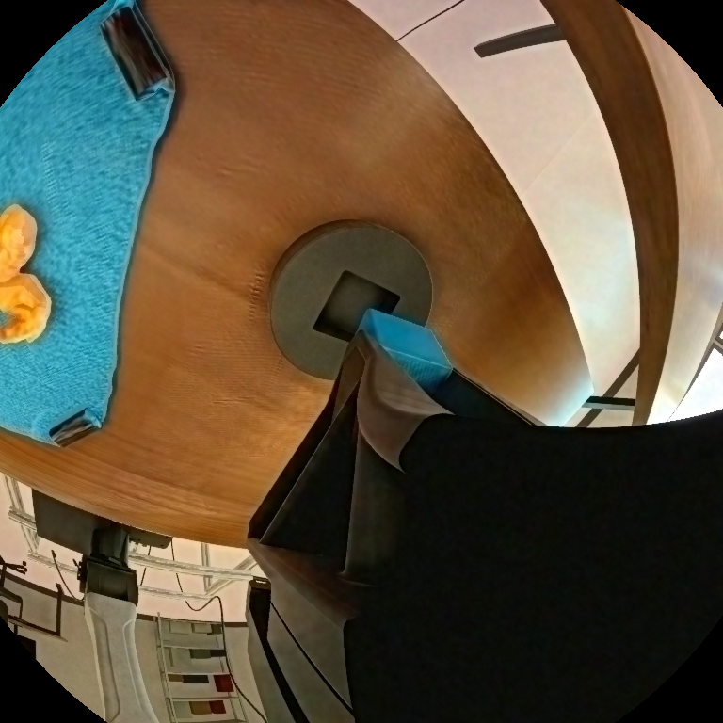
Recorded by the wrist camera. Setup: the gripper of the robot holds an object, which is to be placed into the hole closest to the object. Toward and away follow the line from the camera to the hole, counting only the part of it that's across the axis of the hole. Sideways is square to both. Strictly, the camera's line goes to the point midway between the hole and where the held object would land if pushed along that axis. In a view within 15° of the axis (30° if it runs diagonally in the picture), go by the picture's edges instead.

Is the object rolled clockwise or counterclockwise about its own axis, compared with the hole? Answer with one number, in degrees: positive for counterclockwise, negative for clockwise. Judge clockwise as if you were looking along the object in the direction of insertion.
8.5

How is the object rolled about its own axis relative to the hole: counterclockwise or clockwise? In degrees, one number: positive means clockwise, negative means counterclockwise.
-8.5

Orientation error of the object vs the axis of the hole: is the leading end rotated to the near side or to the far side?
far side

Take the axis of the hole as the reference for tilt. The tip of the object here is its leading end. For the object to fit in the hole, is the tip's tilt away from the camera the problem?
Yes

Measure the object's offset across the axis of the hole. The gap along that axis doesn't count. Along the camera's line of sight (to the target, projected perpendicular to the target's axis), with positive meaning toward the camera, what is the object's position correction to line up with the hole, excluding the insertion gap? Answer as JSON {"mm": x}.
{"mm": 4.0}

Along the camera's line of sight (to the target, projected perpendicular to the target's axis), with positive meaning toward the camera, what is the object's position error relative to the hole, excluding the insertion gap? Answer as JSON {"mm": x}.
{"mm": -4.0}

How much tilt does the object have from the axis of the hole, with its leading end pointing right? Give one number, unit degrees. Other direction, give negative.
10.3
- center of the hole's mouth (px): (357, 312)
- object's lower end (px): (386, 346)
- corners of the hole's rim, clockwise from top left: (344, 268), (401, 296), (369, 349), (311, 329)
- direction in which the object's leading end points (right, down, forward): [-0.10, -0.57, 0.82]
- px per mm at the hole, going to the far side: 1.7
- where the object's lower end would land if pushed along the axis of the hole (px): (364, 316)
